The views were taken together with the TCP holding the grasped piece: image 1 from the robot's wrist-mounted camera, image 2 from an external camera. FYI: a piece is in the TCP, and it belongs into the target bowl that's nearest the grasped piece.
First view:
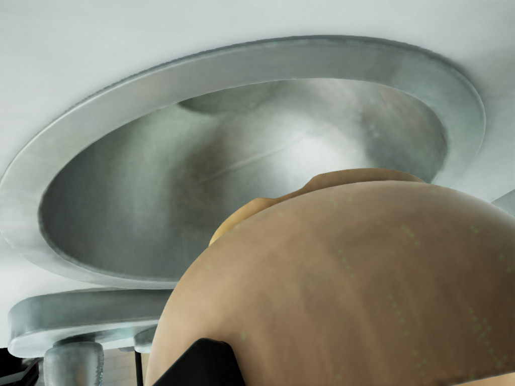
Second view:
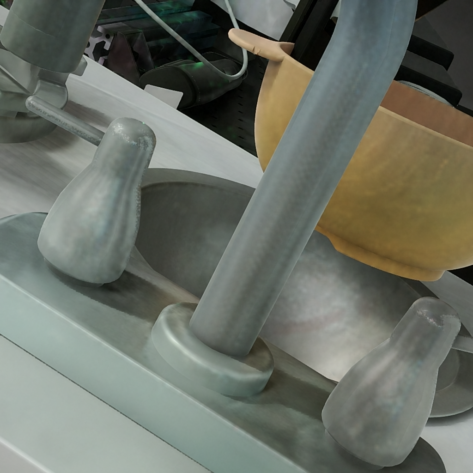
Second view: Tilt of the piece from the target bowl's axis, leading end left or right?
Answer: right
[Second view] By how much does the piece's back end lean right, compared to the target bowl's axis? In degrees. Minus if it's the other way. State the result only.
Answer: -3.1
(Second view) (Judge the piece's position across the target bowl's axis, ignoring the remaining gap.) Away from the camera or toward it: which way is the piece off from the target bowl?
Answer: away
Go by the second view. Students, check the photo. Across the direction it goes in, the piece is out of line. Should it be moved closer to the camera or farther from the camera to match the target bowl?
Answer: Closer
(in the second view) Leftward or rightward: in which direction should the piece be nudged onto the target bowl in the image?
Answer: Leftward
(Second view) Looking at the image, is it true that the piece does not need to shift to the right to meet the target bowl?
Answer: Yes
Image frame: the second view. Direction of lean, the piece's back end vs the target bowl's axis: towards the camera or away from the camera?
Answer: away
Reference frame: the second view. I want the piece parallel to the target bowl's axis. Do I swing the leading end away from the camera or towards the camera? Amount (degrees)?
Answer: away, 6.0 deg
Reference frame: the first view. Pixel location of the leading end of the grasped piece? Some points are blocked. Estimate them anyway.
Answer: (321, 237)
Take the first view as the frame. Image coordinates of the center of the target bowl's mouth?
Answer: (253, 212)
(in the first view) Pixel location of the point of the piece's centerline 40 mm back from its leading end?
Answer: (360, 362)
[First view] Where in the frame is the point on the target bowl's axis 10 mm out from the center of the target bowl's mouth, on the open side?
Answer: (258, 237)
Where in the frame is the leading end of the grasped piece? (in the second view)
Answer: (354, 236)
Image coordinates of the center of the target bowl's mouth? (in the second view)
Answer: (296, 279)
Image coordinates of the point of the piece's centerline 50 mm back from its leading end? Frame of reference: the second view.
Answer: (409, 122)
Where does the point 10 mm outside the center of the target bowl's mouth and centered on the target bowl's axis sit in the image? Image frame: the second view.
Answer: (307, 258)
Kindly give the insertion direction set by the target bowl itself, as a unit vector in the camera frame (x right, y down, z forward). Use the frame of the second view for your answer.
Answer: [-0.42, 0.83, 0.36]
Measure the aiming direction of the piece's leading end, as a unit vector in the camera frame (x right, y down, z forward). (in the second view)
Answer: [-0.40, 0.88, 0.26]
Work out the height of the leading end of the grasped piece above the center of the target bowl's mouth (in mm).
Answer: 20.1 mm
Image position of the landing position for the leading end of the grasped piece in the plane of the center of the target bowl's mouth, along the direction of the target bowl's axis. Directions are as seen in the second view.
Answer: (332, 277)
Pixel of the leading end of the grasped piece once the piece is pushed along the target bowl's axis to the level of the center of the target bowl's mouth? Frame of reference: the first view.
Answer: (306, 184)
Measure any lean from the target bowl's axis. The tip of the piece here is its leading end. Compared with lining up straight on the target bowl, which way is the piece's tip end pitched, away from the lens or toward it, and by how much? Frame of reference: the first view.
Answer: Away from the lens, 6.8°
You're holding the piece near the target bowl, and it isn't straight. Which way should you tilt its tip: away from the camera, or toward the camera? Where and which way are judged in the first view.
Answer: toward
